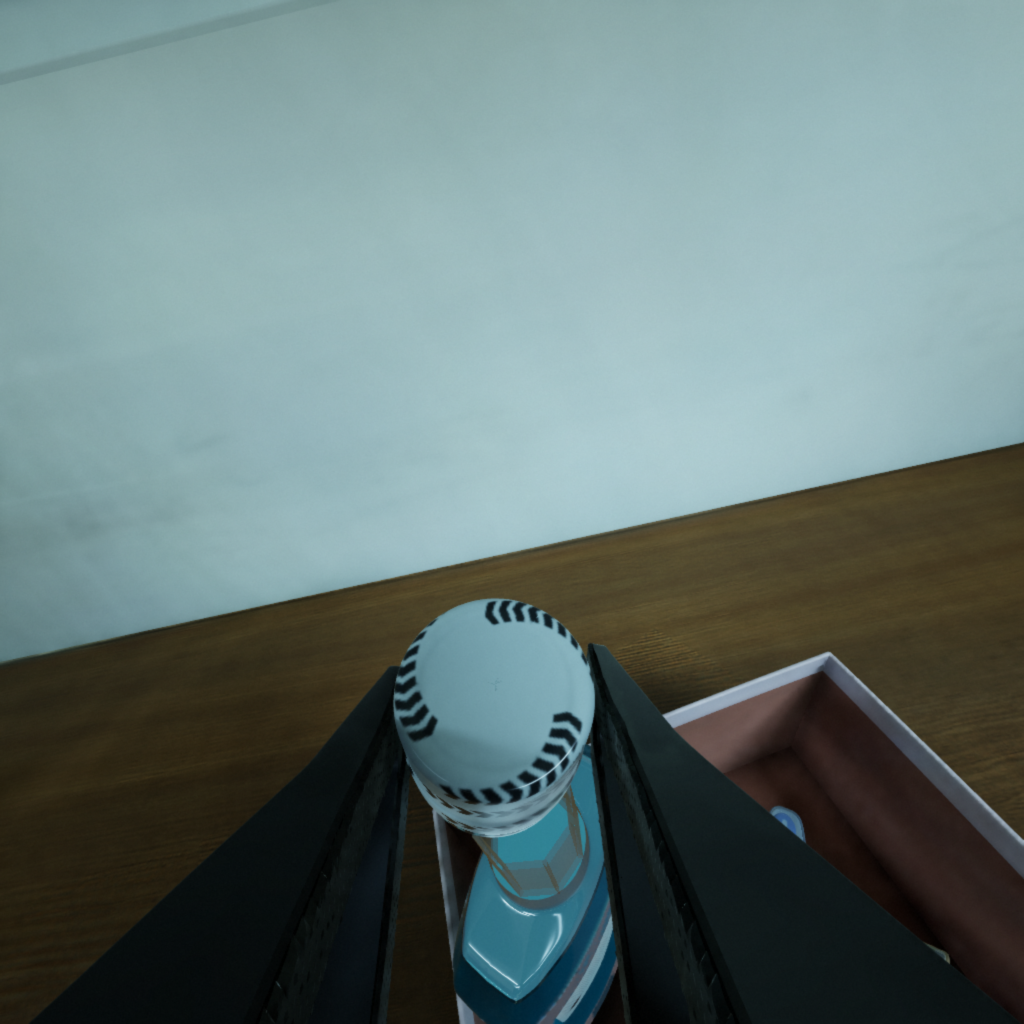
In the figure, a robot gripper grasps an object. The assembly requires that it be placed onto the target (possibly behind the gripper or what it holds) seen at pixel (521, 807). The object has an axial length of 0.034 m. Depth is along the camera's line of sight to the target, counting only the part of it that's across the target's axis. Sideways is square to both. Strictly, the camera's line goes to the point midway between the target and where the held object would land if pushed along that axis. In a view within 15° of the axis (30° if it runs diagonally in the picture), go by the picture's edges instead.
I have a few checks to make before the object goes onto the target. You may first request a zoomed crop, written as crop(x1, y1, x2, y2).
crop(330, 540, 700, 910)
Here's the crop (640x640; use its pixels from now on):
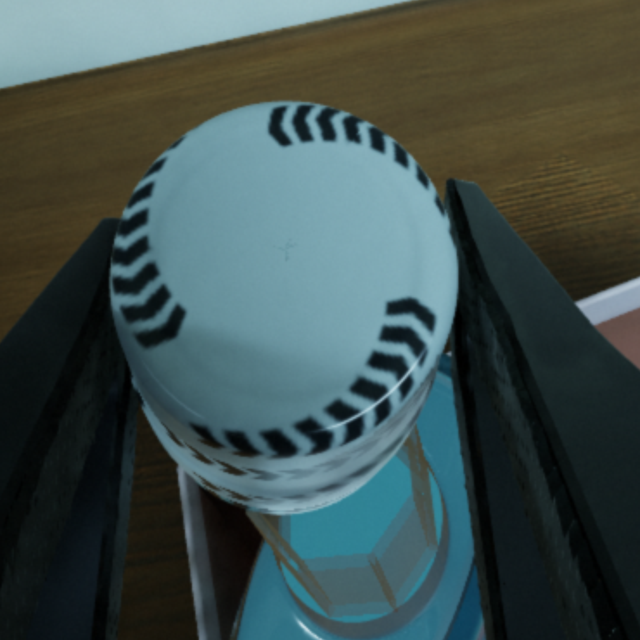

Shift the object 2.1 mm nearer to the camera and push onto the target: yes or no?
No. Swing the object's upper end 6° to the left and 14° further from the camera, pivoting on its leading end. Then make that move, and guide it straight on.

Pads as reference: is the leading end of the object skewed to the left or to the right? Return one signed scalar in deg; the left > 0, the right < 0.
0

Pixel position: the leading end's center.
[284, 351]

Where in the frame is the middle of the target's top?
[331, 462]

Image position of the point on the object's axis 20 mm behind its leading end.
[284, 298]

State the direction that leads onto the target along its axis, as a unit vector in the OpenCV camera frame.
[0.18, 0.76, 0.63]

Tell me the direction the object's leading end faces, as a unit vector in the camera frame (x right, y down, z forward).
[-0.03, 0.65, 0.76]

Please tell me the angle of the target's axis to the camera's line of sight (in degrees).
20°

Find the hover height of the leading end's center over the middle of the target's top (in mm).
30.7 mm
